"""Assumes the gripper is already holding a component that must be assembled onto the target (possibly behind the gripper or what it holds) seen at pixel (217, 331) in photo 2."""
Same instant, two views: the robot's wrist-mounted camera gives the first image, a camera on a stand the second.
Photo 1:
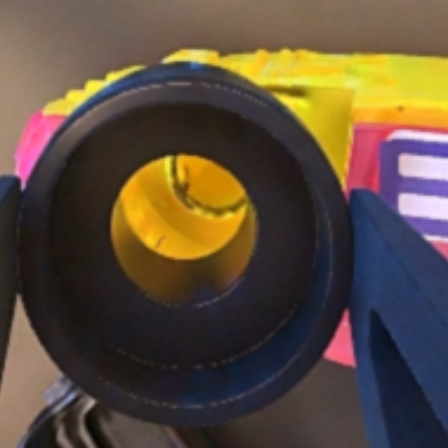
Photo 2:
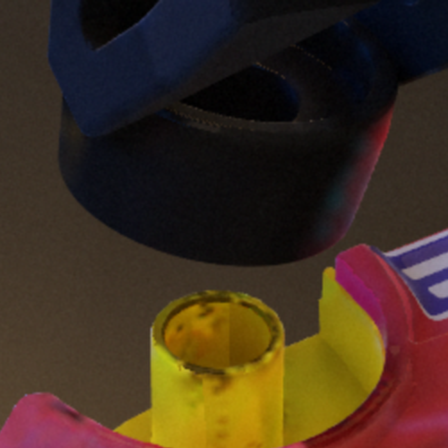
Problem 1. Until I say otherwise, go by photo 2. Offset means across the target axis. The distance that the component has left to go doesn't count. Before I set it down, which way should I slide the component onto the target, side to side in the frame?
Right
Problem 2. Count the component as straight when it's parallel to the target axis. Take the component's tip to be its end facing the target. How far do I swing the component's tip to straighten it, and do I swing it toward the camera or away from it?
6°, away from the camera
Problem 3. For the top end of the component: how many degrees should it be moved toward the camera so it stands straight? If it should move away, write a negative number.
+6°
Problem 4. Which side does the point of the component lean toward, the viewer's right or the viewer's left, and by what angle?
The viewer's left, 11°
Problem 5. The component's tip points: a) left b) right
a
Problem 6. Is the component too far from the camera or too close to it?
Too far from the camera, by 2.8 mm.
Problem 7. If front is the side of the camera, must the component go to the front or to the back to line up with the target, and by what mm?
To the front, 2.8 mm.
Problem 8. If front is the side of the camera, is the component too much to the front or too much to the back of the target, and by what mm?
Too much to the back, 2.8 mm.
